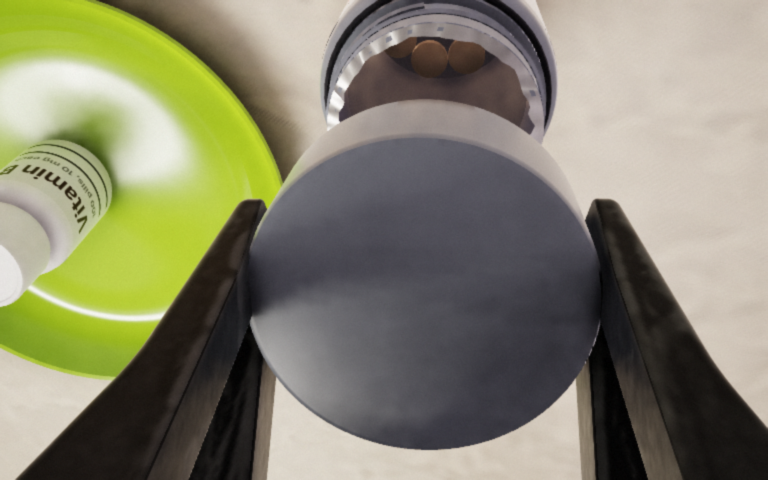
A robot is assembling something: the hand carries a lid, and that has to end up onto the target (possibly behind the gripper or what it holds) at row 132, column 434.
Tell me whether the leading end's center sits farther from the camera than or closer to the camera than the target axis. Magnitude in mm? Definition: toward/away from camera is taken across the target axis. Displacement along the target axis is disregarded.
Farther, 8 mm
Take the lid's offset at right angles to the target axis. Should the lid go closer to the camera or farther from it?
Closer
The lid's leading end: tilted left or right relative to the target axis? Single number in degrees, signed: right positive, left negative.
0.6
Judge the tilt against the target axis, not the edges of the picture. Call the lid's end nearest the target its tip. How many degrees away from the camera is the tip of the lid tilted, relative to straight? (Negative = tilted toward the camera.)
6.7°
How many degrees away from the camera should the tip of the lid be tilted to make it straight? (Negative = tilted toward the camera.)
-6.7°
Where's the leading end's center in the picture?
(425, 253)
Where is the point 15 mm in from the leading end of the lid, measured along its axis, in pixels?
(420, 298)
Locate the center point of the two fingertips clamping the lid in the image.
(424, 225)
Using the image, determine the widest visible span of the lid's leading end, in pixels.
312 px
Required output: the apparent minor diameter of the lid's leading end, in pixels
282 px
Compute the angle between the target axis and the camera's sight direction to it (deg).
22.5°
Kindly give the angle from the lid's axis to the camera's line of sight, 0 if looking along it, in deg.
25.1°
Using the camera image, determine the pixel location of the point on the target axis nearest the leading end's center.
(428, 209)
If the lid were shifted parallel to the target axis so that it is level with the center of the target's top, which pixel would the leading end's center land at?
(431, 170)
